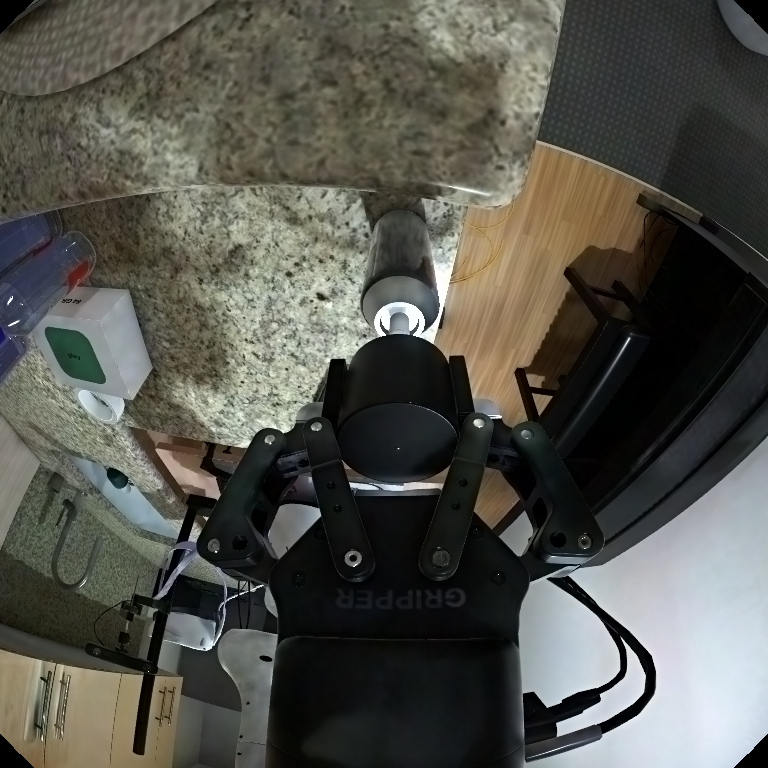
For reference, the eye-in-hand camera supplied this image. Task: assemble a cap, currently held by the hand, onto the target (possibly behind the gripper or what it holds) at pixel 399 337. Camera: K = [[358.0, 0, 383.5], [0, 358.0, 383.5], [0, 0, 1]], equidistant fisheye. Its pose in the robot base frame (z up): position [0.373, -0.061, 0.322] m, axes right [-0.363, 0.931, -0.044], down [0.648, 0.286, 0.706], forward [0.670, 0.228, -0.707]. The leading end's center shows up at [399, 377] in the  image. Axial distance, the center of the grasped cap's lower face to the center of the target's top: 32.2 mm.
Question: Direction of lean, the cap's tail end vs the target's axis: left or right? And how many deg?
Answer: Left, 0.4°

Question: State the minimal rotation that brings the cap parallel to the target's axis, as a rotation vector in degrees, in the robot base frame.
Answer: [-3, 5, 0]

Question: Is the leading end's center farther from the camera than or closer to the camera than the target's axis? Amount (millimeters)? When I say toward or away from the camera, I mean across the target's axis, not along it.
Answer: Farther, 0.5 mm

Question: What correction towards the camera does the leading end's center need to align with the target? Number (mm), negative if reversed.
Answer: +0.5

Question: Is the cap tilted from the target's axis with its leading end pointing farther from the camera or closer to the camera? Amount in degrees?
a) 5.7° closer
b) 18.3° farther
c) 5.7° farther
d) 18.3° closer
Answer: c

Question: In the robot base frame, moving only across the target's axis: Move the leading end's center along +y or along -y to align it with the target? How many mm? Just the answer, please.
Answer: -y, 0.6 mm

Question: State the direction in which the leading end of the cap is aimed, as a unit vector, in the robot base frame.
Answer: [0.09, 0.04, -1.00]

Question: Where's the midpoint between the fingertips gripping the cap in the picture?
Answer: [398, 368]

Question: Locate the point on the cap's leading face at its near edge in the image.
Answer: [400, 333]

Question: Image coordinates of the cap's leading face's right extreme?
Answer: [450, 378]

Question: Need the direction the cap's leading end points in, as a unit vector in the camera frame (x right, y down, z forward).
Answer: [0.05, -0.63, 0.77]

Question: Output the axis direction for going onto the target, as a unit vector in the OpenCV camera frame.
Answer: [0.04, -0.71, 0.71]

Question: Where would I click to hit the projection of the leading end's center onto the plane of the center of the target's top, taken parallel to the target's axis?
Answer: [400, 338]
